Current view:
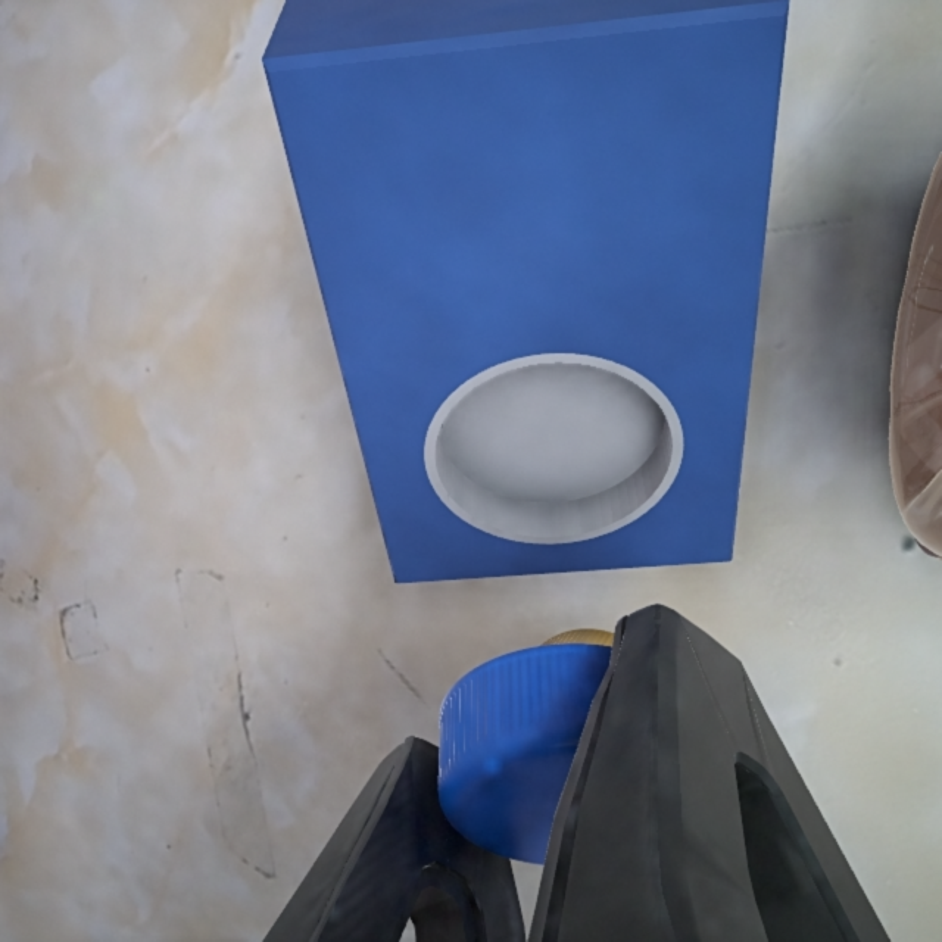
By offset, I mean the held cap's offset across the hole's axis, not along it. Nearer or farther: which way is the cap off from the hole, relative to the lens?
Farther
